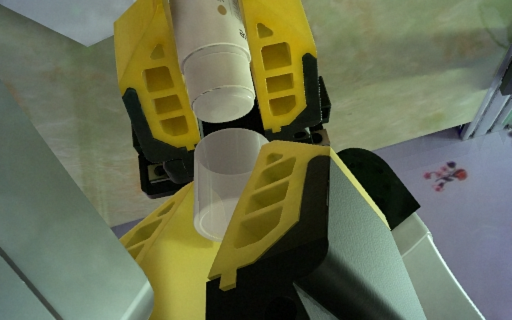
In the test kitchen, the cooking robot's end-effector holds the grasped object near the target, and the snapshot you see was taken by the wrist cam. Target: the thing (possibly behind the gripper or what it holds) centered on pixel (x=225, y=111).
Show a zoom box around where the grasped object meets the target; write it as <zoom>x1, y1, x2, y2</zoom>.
<zoom>140, 80, 300, 240</zoom>
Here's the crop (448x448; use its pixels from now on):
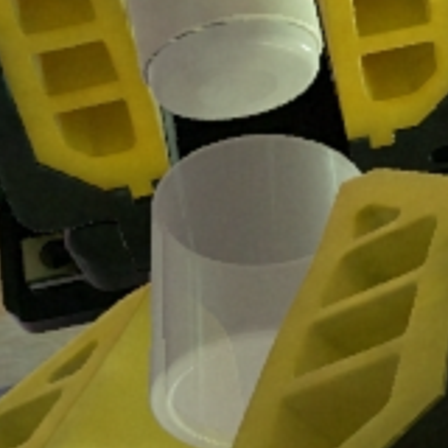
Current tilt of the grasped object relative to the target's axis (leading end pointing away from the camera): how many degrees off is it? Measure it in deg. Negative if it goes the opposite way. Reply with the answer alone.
18
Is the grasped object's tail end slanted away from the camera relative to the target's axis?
no
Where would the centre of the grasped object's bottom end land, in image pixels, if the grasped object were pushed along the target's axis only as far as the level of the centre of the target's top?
(236,90)
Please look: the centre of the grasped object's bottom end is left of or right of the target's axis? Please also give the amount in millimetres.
left, 0.3 mm
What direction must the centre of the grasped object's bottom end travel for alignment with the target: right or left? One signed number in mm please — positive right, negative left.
0.3
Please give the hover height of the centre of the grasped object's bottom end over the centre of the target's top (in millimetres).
15.2 mm
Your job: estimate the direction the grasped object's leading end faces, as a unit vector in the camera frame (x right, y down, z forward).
[-0.08, -0.79, 0.61]
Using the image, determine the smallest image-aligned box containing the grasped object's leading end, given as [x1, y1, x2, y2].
[152, 132, 369, 268]
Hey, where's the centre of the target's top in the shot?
(239,88)
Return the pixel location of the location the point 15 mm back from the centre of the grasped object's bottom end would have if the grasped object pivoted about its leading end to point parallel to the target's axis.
(287,327)
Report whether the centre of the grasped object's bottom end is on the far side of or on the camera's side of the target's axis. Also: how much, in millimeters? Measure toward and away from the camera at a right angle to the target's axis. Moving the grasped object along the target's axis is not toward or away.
far side, 0.2 mm
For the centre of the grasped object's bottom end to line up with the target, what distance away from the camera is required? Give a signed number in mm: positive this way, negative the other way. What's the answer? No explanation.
-0.2
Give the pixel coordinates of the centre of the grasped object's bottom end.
(261,205)
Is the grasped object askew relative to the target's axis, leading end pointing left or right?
right
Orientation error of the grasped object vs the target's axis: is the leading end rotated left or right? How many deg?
right, 6 degrees
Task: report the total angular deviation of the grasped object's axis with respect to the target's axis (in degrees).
20 degrees
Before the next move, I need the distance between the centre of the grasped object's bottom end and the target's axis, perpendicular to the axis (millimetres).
0.4 mm
